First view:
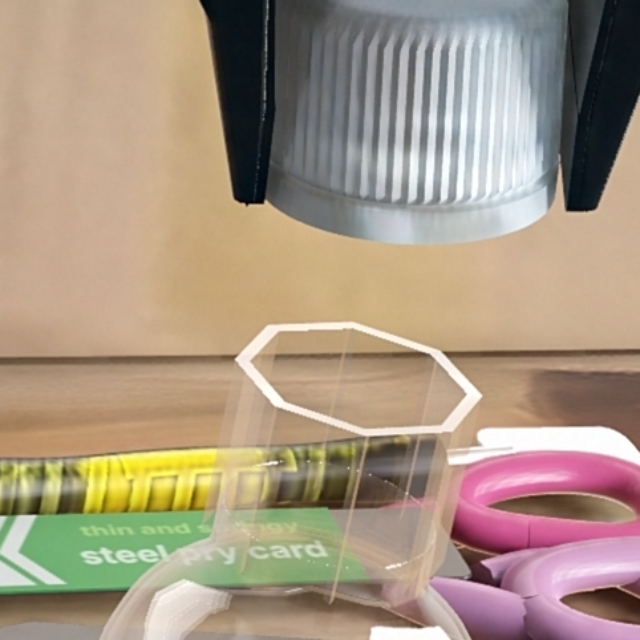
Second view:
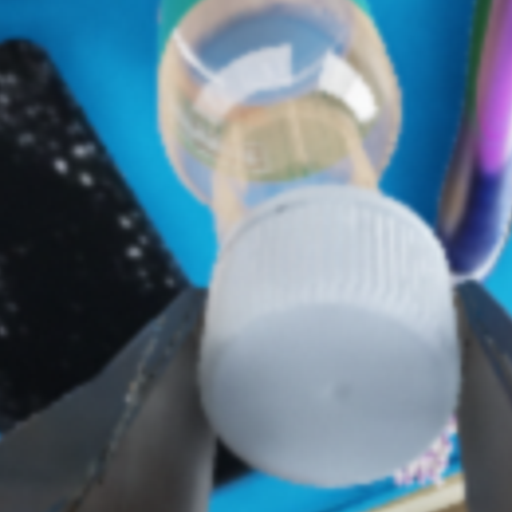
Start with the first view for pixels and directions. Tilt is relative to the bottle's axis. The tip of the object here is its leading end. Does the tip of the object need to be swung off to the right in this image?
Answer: No.
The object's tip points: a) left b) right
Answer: b
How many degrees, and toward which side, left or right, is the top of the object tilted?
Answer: 8 degrees, left
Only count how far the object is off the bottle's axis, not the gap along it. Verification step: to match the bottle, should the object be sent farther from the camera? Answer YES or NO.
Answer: NO
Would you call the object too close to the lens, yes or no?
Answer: No
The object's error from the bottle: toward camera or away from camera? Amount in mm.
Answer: Away from camera, 5.1 mm.
